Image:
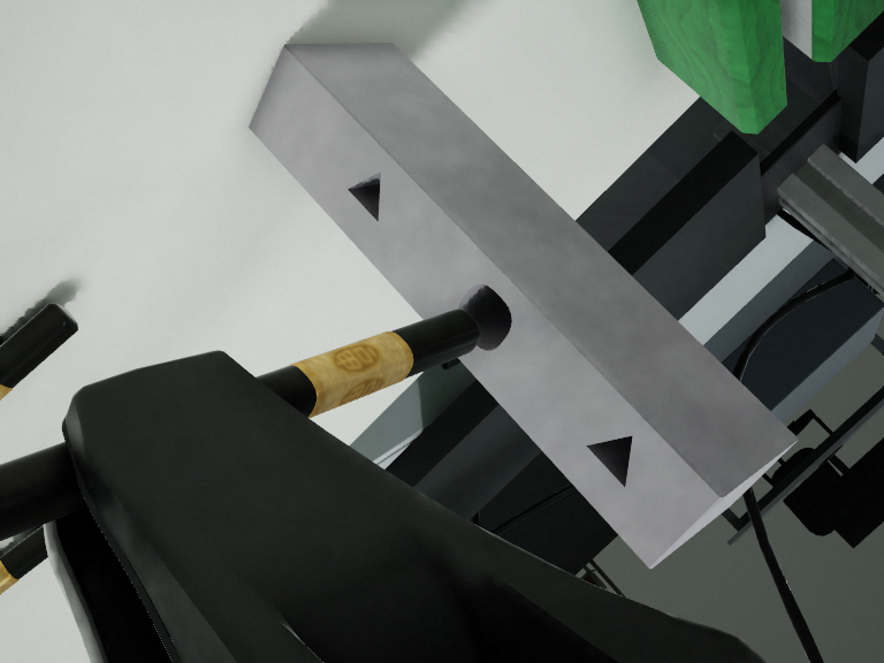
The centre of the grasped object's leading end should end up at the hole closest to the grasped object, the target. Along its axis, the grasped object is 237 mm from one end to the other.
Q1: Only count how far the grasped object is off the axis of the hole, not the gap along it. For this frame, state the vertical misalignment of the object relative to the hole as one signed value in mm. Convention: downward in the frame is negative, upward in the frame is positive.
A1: -0.9 mm
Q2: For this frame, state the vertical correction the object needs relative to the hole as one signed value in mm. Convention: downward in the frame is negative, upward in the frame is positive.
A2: +0.9 mm
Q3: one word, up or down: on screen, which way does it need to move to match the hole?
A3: up
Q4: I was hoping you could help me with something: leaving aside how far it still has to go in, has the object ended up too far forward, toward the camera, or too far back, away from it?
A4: forward
